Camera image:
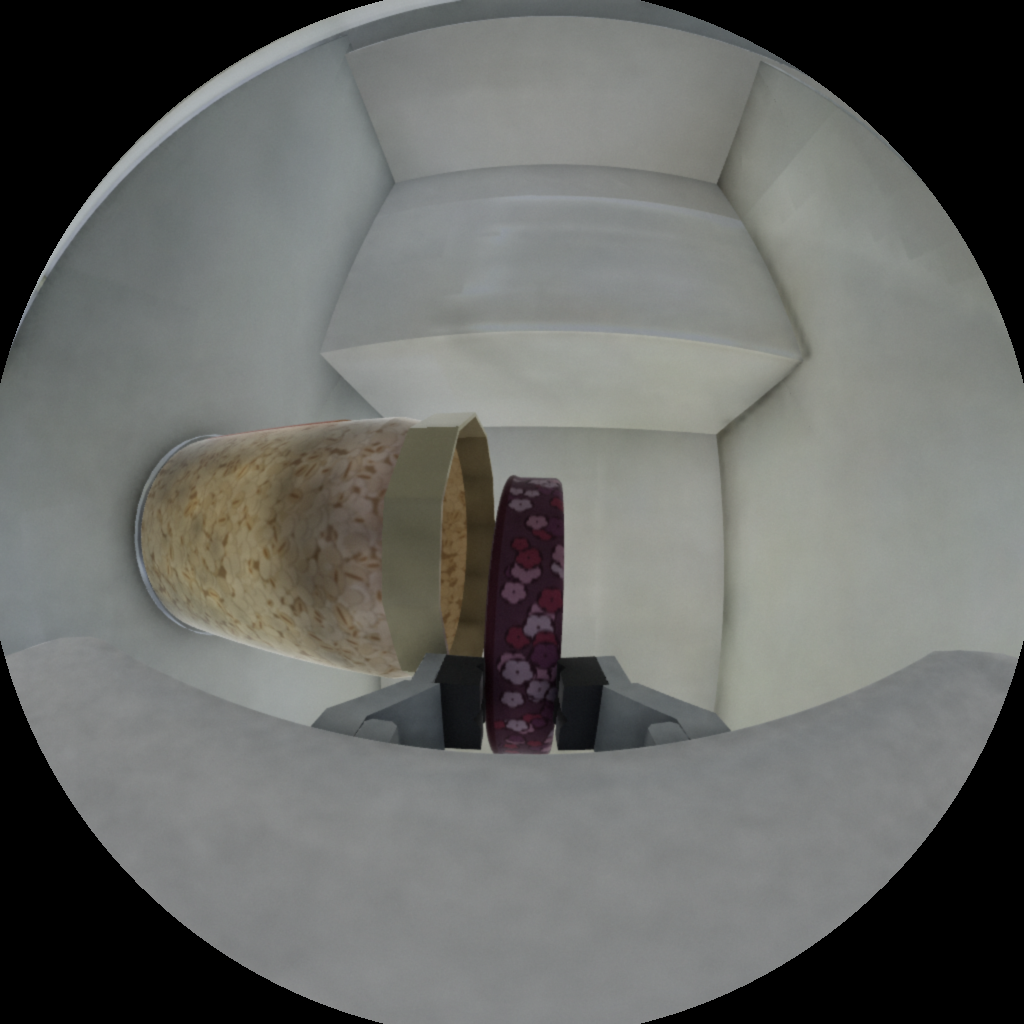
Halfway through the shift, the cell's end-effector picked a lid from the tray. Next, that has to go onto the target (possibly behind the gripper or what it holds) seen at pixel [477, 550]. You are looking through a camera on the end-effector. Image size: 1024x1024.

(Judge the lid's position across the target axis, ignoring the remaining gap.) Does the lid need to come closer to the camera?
Yes.
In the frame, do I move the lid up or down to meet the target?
up
